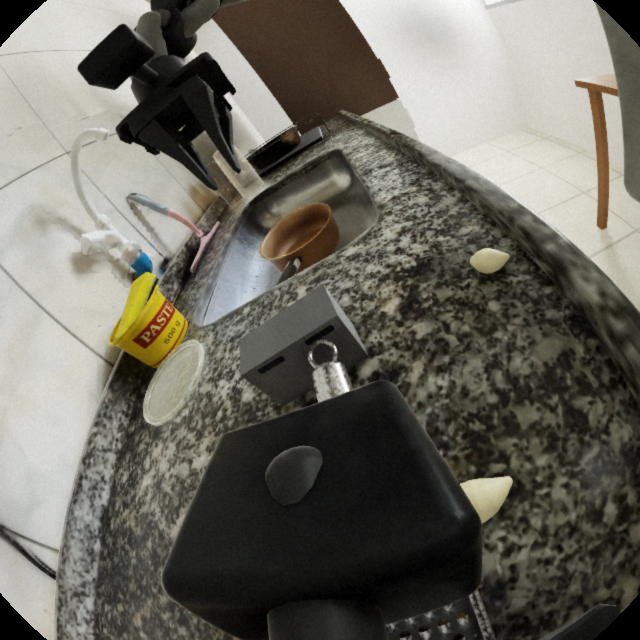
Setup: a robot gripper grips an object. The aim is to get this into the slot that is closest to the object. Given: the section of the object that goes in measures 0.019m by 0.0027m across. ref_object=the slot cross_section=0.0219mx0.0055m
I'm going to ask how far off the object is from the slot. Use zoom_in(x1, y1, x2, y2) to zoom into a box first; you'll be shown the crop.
zoom_in(270, 300, 380, 410)
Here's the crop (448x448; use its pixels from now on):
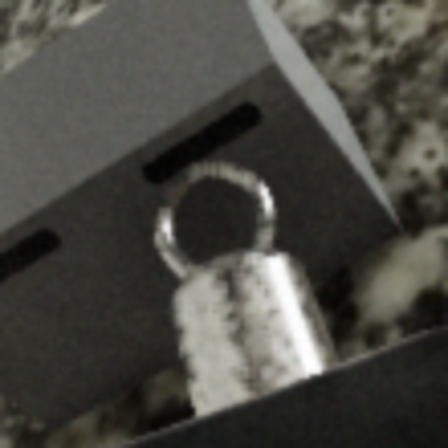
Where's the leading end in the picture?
(196, 164)
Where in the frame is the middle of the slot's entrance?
(201, 144)
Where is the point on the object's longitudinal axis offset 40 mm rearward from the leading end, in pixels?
(261, 368)
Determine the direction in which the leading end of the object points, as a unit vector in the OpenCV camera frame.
[-0.23, -0.67, 0.71]
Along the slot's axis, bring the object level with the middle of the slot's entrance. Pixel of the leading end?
(193, 158)
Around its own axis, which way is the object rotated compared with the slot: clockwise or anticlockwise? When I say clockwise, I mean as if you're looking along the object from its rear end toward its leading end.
Clockwise
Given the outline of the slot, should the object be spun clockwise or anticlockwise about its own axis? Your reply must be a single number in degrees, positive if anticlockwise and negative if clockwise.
13
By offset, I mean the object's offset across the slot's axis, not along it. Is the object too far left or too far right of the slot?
left
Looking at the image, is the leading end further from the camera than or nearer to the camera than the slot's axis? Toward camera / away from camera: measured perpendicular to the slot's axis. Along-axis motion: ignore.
Further
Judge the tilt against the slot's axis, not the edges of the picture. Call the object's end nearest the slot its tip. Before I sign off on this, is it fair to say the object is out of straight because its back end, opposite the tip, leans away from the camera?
Yes
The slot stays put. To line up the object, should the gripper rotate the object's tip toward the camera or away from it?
Rotate the tip 6° away from the camera.
